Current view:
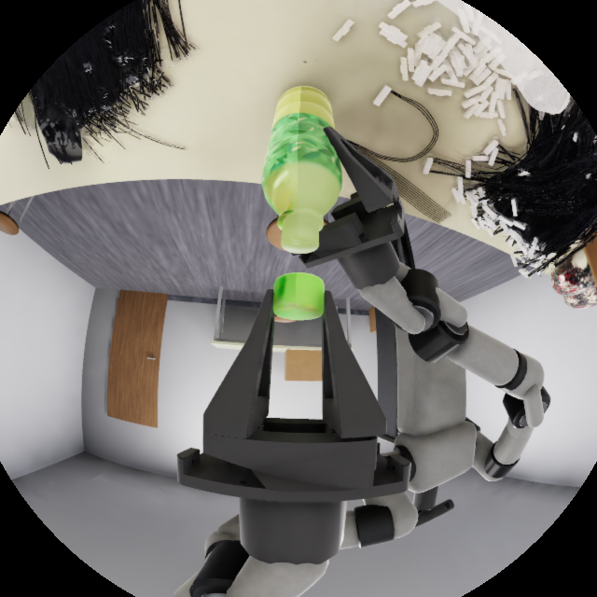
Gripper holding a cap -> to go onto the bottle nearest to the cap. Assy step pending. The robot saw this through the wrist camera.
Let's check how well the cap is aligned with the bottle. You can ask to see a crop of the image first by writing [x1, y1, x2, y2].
[230, 220, 370, 360]
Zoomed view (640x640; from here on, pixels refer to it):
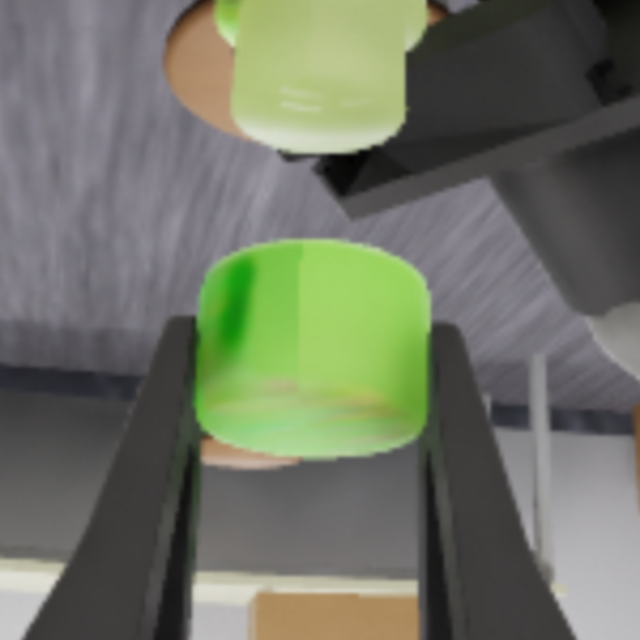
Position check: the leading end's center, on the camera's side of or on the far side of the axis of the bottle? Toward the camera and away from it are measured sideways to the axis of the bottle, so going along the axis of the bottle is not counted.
Far side
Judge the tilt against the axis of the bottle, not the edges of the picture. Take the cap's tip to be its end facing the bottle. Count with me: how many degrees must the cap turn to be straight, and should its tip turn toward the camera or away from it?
4 degrees, toward the camera.
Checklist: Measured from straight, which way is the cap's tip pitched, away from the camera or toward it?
The tip is pitched 4° away from the camera.
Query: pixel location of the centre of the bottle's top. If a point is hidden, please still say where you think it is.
(318, 113)
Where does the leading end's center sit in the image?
(315, 291)
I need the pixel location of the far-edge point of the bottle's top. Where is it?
(317, 155)
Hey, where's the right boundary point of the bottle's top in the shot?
(406, 115)
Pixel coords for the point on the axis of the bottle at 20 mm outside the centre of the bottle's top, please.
(316, 244)
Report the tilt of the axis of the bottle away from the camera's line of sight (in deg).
59°
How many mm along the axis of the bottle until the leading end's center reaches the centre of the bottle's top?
25 mm
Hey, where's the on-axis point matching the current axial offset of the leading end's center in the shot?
(315, 282)
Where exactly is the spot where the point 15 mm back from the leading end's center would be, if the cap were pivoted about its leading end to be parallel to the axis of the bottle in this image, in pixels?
(313, 401)
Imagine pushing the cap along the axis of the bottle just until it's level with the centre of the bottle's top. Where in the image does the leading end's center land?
(318, 125)
